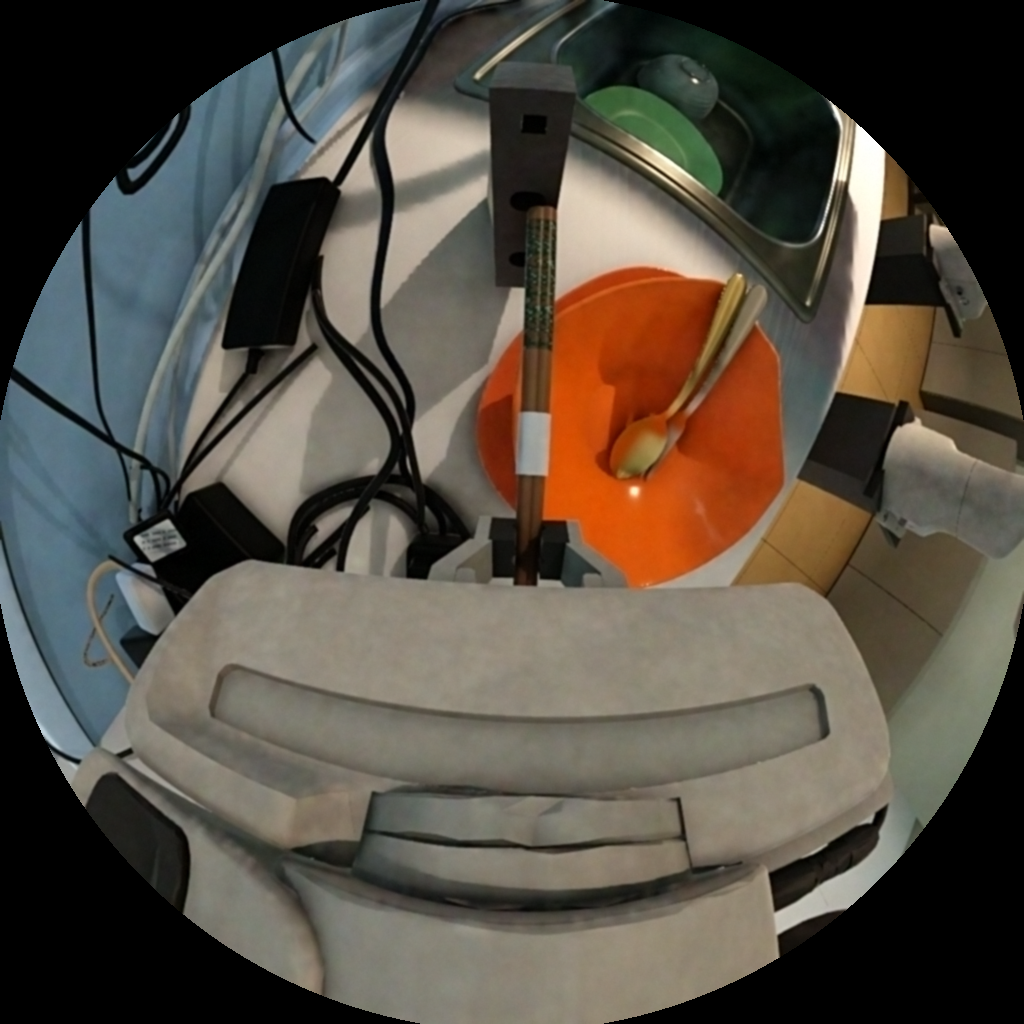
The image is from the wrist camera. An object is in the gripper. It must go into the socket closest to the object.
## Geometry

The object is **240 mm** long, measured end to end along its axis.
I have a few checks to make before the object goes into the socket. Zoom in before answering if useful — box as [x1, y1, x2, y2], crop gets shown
[480, 160, 620, 300]
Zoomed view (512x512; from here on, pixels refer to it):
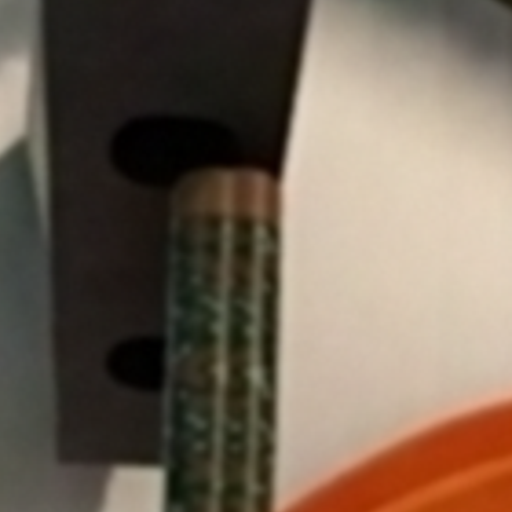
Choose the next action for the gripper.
Tilt the object's tail end 8° toward the camera, pivoting on its leading end. Move the object 7 mm left and 2 mm toward the camera. Then guide it straight in.
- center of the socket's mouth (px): [176, 153]
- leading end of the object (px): [228, 189]
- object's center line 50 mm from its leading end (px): [218, 509]
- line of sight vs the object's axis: 48°
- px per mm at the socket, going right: 8.0
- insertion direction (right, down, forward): [0.06, -1.00, 0.04]
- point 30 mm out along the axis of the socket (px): [167, 302]
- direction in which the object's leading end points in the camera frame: [0.05, -0.99, -0.10]
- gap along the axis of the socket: 5 mm
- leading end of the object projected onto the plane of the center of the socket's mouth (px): [229, 165]
